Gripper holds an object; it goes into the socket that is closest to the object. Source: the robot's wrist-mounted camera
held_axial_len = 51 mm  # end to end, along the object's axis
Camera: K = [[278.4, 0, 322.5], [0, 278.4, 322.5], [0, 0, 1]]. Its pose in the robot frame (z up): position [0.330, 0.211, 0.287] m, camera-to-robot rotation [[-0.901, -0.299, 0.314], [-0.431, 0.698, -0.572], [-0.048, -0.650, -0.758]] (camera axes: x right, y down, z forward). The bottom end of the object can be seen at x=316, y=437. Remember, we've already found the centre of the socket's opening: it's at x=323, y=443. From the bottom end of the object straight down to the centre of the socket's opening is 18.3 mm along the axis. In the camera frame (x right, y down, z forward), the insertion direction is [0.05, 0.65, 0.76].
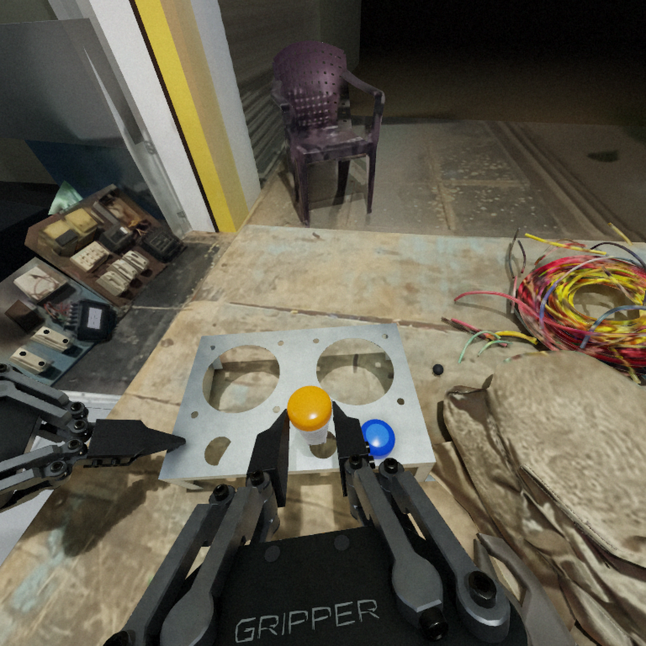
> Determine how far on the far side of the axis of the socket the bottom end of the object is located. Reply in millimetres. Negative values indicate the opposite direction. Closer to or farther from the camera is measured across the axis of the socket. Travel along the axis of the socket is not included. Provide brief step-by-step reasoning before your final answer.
Lower end at x=316, y=437, socket at x=323, y=443
Gap along the axis ≈ 18.3 mm
Pushed straight in, it lands at x=317, y=445
Its miss has a component of 0.5 px toward the camera
Scale that way ≈ 1.34 px/mm
Offset = 0.5 / 1.34 = 0.4 mm
So: -0.4
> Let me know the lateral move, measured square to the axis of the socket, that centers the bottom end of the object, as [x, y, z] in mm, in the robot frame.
[-3.3, -2.8, 0.0]
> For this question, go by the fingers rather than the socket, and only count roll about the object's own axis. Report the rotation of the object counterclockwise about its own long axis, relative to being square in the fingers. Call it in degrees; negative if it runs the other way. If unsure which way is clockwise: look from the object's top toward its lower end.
-2
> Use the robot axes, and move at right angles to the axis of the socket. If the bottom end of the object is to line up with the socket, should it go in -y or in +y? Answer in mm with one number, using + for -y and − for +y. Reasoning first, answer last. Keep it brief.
Move right ≈ 4.3 mm, along [-0.81, -0.59, 0.00]
Move away from the camera ≈ 0.4 mm, along [0.59, -0.81, 0.00]
y: 4.3 × -0.59 + 0.4 × -0.81 = -2.9 mm
So: 2.9
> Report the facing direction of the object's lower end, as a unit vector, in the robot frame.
[-0.06, 0.06, -1.00]
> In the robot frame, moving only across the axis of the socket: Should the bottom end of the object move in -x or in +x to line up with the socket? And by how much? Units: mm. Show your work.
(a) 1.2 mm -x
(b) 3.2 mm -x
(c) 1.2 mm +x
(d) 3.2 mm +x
Move right ≈ 4.3 mm, along [-0.81, -0.59, 0.00]
Move away from the camera ≈ 0.4 mm, along [0.59, -0.81, 0.00]
x: 4.3 × -0.81 + 0.4 × 0.59 = -3.2 mm
So: b
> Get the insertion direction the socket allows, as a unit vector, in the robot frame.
[0.00, 0.00, -1.00]
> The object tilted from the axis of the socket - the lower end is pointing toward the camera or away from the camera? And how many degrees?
Toward, 5 degrees
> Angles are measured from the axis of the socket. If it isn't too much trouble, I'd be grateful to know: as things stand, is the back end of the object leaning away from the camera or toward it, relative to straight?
Away
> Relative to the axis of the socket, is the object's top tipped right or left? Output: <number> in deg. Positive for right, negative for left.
-1
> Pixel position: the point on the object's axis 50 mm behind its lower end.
x=308, y=402
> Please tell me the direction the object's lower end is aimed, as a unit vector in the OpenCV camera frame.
[0.08, 0.71, 0.70]
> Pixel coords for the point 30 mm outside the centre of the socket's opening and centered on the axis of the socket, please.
x=321, y=430
